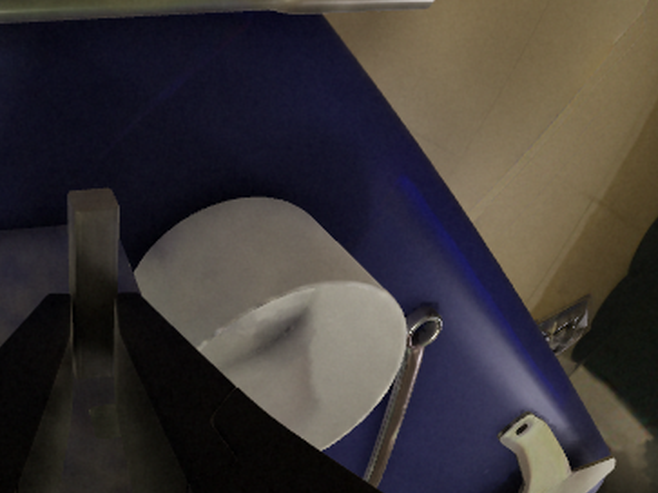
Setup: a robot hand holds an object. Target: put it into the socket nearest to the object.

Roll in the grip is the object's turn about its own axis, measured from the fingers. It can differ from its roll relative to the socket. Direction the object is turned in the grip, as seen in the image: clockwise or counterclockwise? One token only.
counterclockwise

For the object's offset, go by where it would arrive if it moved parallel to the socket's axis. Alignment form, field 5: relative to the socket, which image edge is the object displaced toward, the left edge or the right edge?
Left edge

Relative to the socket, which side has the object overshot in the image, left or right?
Left

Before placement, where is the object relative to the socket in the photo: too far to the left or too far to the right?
It's too far to the left.

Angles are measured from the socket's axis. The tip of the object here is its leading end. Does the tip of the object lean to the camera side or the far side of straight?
It leans to the camera side, by 4°.

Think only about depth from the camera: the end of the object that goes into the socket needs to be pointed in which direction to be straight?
Away from the camera
